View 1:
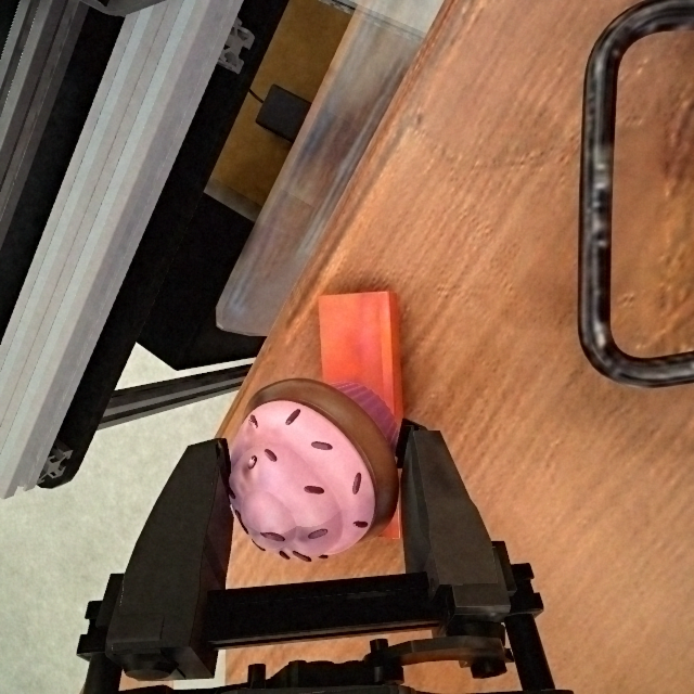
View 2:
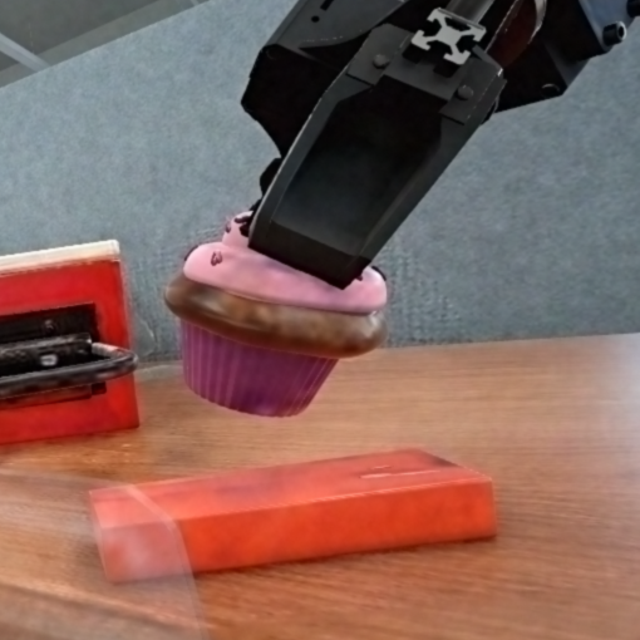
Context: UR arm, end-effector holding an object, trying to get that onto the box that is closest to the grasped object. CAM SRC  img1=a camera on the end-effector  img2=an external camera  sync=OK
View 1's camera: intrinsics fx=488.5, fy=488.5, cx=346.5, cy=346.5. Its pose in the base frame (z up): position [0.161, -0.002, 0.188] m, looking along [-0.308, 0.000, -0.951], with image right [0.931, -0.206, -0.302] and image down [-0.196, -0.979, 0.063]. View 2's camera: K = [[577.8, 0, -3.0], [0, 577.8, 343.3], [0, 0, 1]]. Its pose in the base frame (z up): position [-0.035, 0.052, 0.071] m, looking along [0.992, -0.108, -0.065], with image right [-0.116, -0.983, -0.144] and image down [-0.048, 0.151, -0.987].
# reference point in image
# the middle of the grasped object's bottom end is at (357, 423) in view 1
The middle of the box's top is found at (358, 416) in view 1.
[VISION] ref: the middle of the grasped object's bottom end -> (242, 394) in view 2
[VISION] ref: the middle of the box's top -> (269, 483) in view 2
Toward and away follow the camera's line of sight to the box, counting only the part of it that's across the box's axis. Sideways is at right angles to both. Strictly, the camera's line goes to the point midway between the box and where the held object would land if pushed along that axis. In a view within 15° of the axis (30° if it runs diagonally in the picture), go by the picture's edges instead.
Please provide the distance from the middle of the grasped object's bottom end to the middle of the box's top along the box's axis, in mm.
23 mm

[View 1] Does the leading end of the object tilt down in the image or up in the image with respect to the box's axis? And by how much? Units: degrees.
Up, 15 deg

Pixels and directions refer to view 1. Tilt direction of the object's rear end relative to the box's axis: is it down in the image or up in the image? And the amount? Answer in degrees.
Down, 15 deg

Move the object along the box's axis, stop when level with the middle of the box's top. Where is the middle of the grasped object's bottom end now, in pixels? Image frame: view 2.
(252, 477)

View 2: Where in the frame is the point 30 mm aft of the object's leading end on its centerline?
(270, 285)

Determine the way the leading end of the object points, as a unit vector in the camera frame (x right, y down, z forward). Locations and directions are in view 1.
[0.49, -0.32, 0.81]

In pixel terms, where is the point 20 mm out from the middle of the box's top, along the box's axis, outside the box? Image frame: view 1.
(342, 428)

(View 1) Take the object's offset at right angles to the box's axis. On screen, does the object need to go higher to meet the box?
No

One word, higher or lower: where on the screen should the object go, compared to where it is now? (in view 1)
lower

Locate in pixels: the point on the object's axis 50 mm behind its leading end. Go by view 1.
(258, 516)

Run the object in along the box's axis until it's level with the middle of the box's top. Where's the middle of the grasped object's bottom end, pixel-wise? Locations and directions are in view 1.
(374, 410)

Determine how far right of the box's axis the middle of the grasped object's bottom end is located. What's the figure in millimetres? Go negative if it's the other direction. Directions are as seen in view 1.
6

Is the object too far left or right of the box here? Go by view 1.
right

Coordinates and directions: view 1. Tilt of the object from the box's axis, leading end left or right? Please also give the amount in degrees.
Right, 13 deg

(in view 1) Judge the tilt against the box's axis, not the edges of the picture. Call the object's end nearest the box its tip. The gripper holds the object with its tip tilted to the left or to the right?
The tip is tilted to the right.

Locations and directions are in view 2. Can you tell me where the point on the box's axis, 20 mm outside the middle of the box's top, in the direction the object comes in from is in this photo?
(260, 407)

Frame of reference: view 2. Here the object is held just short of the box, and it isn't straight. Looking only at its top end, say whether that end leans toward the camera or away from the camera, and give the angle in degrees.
Toward the camera, 8°
